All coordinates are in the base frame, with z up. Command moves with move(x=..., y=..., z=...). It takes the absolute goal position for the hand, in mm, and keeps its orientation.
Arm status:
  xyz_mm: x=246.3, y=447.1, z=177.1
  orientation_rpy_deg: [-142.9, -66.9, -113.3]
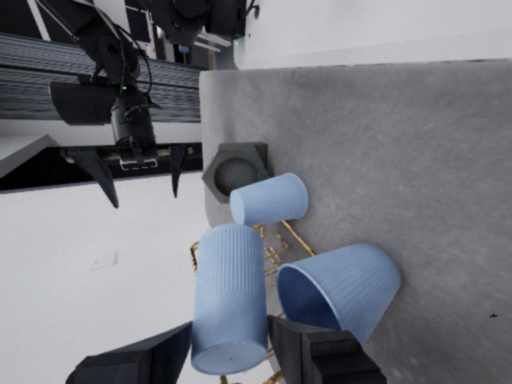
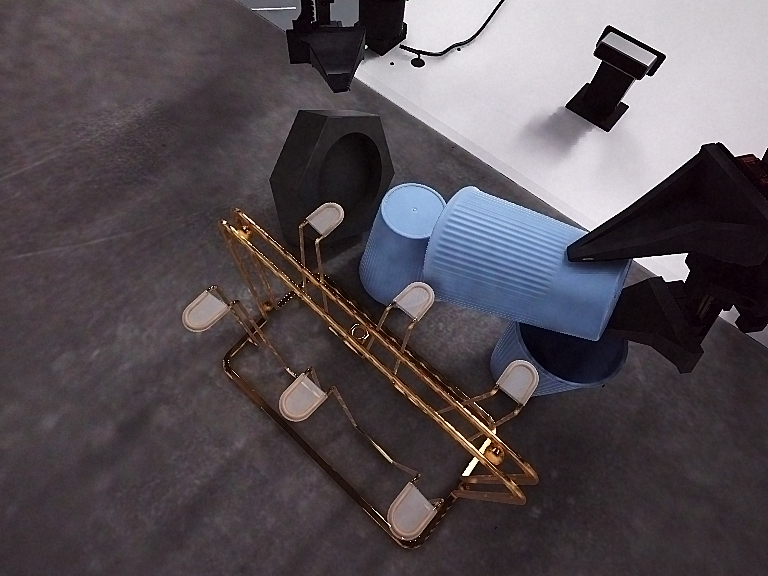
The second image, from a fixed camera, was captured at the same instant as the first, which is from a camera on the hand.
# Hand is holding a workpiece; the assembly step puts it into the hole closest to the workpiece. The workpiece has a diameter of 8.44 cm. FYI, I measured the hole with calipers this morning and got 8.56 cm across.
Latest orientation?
[-142.9, -66.9, -113.3]
